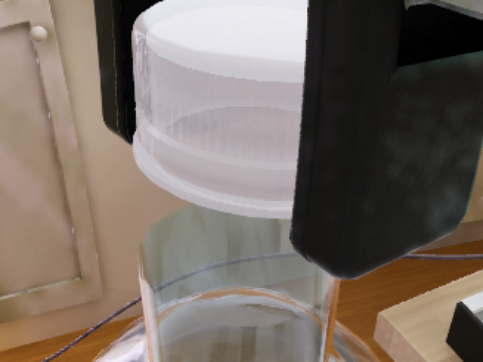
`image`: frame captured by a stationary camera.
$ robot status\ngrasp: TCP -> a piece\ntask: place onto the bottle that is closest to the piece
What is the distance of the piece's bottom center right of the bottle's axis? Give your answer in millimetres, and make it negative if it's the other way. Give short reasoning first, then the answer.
Bottom at (263, 150), bottle at (238, 254)
Gap along the axis ≈ 13.5 mm
Pushed straight on, it lands at (263, 245)
Its miss has a component of 25.3 px right
Scale that way ≈ 8.31 px/mm
Offset = 25.3 / 8.31 = 3.0 mm
Final answer: +3.0
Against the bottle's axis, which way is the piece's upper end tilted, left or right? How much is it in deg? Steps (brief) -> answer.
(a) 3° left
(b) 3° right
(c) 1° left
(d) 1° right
Bottom at (263, 150)
10 mm back along its center line: (265, 65)
If it were straight, that would be at (261, 68)
The difference has a component of 5.2 px right
At about 9.85 px/mm, that's 5.2 / 9.85 = 0.5 mm
Its upper end leans asin(0.5 / 10) = 3° that way, so its bottom points left
Final answer: b
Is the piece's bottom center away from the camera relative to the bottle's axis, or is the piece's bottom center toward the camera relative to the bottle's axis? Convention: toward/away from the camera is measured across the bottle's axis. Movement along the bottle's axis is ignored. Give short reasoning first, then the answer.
Bottom at (263, 150), bottle at (238, 254)
Gap along the axis ≈ 13.5 mm
Pushed straight on, it lands at (263, 245)
Its miss has a component of 9.6 px away from the camera
Scale that way ≈ 5.3 px/mm
Offset = 9.6 / 5.3 = 1.8 mm
Final answer: Away
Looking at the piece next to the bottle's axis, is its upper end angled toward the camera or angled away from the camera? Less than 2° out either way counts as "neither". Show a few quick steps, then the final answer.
Bottom at (263, 150)
10 mm back along its center line: (265, 65)
If it were straight, that would be at (261, 68)
The difference has a component of 3.6 px away from the camera
At about 4.18 px/mm, that's 3.6 / 4.18 = 0.9 mm
Its upper end leans asin(0.9 / 10) = 5° that way, so its bottom points toward the camera
Final answer: Away
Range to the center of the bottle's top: 9.0 cm
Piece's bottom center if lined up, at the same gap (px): (235, 158)
